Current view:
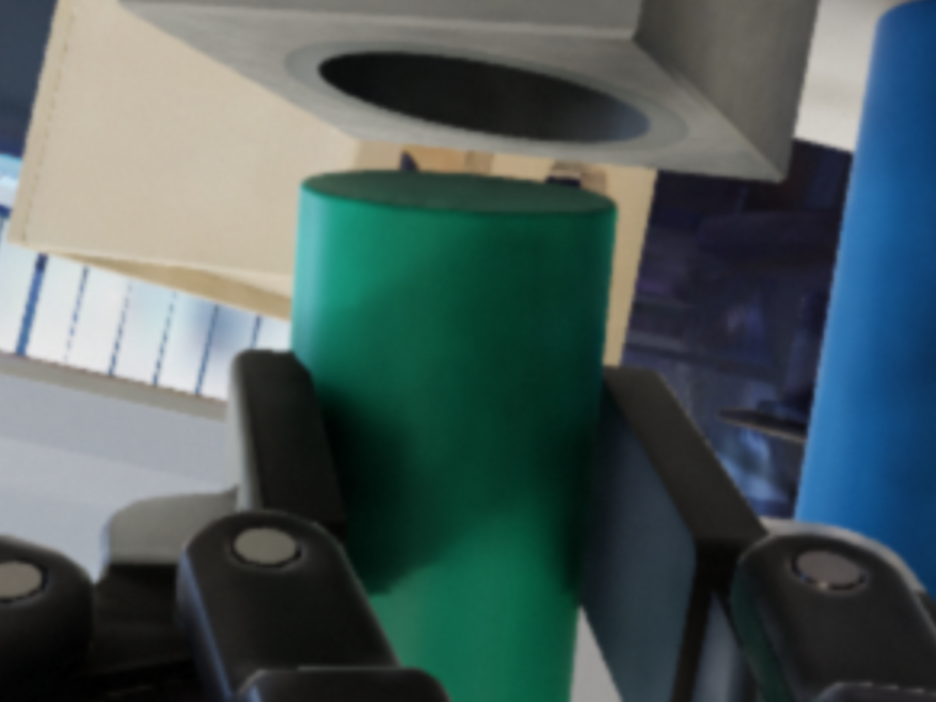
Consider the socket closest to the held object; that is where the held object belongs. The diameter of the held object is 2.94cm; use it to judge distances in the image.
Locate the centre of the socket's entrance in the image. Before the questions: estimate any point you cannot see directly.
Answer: (481, 100)
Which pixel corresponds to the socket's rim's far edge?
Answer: (474, 131)
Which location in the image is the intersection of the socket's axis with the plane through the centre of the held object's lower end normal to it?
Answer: (463, 186)
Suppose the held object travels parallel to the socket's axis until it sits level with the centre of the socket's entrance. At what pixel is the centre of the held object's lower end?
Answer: (474, 104)
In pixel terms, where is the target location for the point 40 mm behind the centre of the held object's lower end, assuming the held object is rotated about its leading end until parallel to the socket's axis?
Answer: (371, 612)
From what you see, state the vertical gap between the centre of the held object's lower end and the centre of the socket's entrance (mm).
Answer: 8.3 mm
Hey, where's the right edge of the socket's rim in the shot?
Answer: (649, 130)
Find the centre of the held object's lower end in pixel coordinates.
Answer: (456, 189)
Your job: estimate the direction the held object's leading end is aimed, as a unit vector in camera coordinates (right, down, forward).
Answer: [0.05, -0.98, -0.18]
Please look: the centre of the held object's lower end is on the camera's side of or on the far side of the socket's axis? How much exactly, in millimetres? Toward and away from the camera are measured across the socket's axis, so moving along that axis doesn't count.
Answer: Far side, 2.2 mm
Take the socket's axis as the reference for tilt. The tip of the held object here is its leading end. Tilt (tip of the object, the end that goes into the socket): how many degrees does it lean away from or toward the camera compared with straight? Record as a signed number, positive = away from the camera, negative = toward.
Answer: -16°
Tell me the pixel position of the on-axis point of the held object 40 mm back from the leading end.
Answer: (424, 595)
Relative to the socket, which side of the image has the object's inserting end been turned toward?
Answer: Left
